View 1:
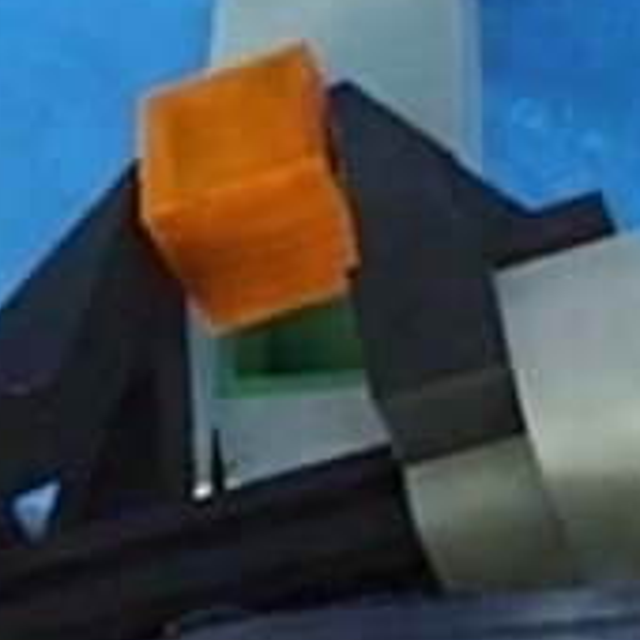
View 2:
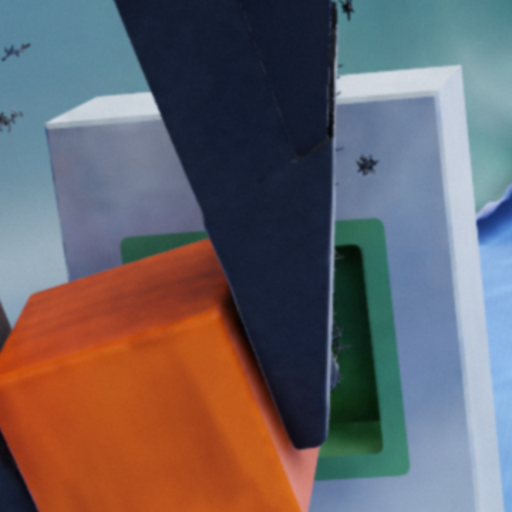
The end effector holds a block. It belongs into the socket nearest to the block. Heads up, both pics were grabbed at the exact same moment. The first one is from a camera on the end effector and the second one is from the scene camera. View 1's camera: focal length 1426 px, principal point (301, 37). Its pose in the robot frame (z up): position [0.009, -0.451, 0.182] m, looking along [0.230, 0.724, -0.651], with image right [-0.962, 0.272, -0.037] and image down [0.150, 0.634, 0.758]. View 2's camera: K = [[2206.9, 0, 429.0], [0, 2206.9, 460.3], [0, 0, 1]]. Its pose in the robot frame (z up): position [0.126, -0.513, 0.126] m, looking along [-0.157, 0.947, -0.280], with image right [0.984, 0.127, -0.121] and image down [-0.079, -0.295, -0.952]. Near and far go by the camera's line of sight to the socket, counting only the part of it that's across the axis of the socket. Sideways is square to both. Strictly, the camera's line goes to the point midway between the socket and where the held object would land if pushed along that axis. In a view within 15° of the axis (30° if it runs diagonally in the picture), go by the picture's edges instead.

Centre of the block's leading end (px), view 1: (289, 244)
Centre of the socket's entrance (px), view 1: (318, 299)
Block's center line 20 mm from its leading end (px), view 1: (239, 148)
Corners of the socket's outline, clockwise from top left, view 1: (246, 238), (399, 222), (397, 367), (233, 380)
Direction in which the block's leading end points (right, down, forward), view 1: [0.33, 0.74, 0.59]
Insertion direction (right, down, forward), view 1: [0.27, 0.63, 0.72]
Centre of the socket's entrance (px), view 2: (266, 357)
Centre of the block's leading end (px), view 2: (178, 361)
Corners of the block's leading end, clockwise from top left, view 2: (26, 293), (245, 224), (326, 427), (115, 490)
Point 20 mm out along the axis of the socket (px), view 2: (231, 401)
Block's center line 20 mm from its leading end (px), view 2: (151, 440)
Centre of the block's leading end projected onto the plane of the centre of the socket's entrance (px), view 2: (230, 304)
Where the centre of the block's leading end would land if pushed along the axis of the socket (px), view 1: (337, 335)

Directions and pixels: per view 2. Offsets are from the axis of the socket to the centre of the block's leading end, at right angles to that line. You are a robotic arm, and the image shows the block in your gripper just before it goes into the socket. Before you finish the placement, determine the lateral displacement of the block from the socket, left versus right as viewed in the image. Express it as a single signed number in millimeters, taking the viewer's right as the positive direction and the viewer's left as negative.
-4.2 mm

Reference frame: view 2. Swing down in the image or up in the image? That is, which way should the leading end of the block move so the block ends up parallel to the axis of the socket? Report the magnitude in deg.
Down, 9°

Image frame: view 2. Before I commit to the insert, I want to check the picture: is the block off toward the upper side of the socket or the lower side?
It's off toward the upper side in the picture.

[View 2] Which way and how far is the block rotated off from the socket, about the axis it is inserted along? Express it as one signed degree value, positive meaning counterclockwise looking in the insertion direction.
+12°

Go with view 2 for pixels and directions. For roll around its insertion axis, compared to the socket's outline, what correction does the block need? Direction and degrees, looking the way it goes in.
Clockwise 12°

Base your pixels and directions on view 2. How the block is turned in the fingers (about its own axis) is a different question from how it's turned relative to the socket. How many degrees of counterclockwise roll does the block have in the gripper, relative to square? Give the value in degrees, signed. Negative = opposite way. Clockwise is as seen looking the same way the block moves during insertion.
1
